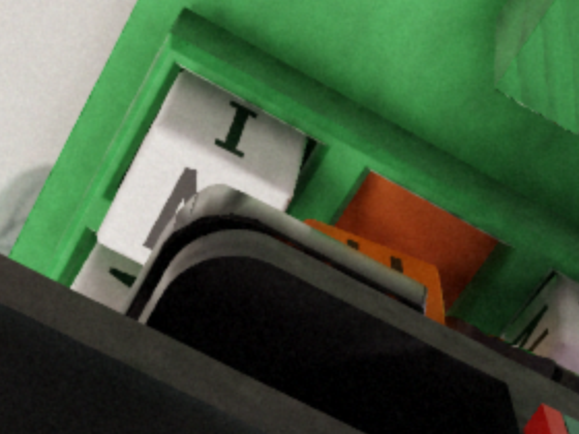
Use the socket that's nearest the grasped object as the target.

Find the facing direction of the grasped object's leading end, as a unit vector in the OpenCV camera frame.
[0.05, -0.44, 0.90]
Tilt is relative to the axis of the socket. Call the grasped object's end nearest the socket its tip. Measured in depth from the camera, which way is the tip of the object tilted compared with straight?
Away from the camera
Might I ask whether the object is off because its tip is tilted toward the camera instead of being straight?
No
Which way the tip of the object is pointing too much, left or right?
It points too much to the left.
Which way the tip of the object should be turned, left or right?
It should be turned to the right.
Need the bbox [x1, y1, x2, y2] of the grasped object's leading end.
[250, 212, 441, 384]
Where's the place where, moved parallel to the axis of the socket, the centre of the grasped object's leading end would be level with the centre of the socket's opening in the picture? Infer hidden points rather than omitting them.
(349, 272)
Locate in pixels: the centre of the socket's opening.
(397, 271)
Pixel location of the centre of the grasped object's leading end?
(344, 300)
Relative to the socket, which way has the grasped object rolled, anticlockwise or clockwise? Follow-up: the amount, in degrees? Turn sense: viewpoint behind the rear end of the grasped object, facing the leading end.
7° anticlockwise
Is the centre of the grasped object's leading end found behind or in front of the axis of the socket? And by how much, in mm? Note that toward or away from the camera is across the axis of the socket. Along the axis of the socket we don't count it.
1.3 mm behind
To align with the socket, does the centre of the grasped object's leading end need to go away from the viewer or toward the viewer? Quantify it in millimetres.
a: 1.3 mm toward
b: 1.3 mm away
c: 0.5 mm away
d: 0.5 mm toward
a
